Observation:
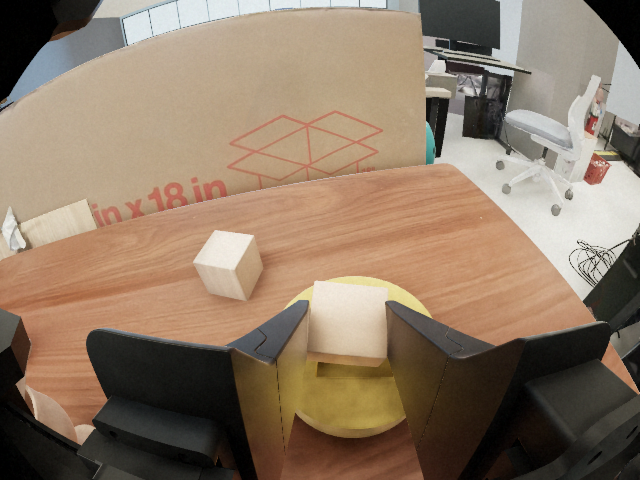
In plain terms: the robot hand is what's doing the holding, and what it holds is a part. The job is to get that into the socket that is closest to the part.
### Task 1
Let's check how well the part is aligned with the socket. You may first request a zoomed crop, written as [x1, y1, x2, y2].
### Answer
[260, 260, 450, 450]
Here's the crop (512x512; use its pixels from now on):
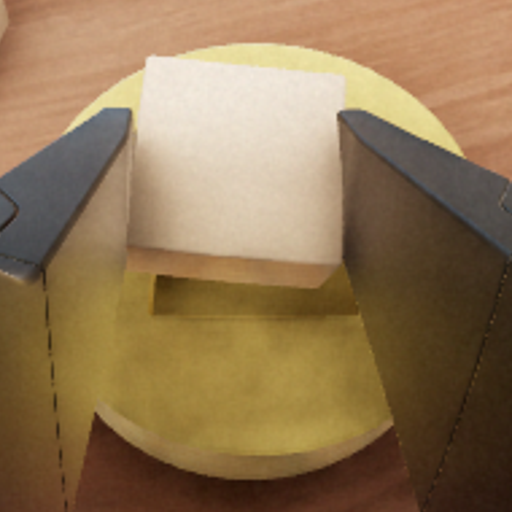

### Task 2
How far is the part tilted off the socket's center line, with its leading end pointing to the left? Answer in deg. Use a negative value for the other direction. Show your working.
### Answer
Leading end at (230, 192)
10 mm back along its center line: (236, 170)
If it were straight, that would be at (231, 158)
The difference has a component of 5.7 px to the right
At about 7.1 px/mm, that's 5.7 / 7.1 = 0.8 mm
Its back end leans asin(0.8 / 10) = 5° that way, so its leading end points to the left
So: 5

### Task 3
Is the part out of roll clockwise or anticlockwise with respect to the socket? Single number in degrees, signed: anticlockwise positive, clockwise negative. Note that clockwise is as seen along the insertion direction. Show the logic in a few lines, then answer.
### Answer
Across its leading end, its midline runs from (135, 181) to (323, 200)
Matched to the socket, that would run from (134, 187) to (323, 194)
So it's rolled about 4° clockwise
So: -4

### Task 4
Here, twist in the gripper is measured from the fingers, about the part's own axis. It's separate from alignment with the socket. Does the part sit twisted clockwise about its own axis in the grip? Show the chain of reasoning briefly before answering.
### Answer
Across its leading end, its midline runs from (135, 181) to (323, 200)
Square in the fingers, that would run from (134, 191) to (323, 191)
So it's rolled about 6° clockwise
So: yes

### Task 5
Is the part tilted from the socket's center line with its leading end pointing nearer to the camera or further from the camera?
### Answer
further

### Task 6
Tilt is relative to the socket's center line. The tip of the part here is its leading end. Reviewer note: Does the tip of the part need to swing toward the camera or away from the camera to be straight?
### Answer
The tip needs to swing 10° toward the camera.

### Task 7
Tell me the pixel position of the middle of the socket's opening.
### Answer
(260, 221)

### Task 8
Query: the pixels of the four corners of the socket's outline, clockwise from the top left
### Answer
(160, 134), (356, 135), (372, 315), (147, 315)

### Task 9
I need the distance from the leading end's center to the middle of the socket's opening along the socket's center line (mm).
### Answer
8.9 mm

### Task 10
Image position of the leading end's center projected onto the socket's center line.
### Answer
(263, 195)

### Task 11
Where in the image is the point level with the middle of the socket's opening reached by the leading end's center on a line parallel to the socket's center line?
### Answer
(228, 218)
